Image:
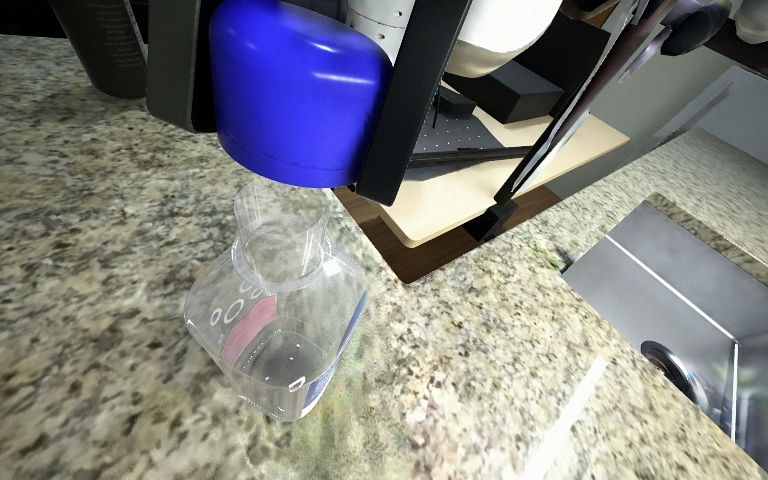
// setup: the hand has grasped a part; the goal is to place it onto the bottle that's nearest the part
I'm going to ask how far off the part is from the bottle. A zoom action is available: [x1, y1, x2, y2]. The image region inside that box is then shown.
[70, 0, 480, 410]
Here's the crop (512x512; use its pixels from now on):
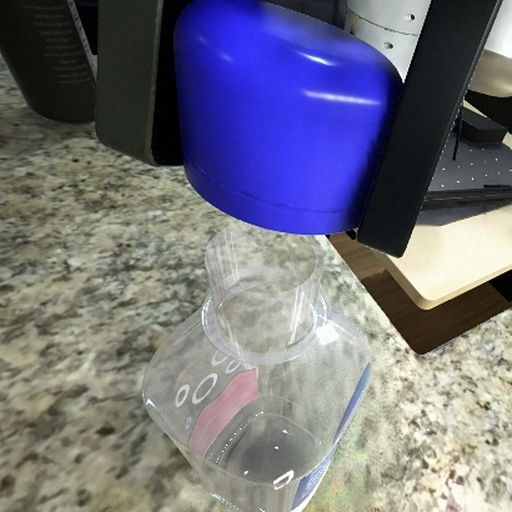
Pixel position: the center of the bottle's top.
(267, 256)
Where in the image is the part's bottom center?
(290, 179)
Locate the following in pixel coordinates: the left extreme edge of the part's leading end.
(185, 160)
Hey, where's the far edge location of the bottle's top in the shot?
(269, 219)
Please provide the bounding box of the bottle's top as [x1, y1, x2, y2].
[203, 219, 323, 300]
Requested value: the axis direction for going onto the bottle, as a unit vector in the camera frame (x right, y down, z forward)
[-0.27, 0.61, 0.74]
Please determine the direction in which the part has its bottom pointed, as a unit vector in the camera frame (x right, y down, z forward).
[-0.31, 0.67, 0.68]
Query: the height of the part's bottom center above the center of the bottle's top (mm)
23.7 mm
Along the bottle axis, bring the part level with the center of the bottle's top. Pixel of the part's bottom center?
(286, 273)
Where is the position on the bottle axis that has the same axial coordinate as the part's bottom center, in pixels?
(266, 159)
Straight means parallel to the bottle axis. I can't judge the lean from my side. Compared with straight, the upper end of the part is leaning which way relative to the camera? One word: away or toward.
away
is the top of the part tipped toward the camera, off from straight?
no
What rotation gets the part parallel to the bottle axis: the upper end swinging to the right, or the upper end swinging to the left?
Left
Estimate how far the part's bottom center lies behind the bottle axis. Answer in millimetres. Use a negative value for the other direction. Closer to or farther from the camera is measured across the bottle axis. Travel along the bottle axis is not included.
-5.0
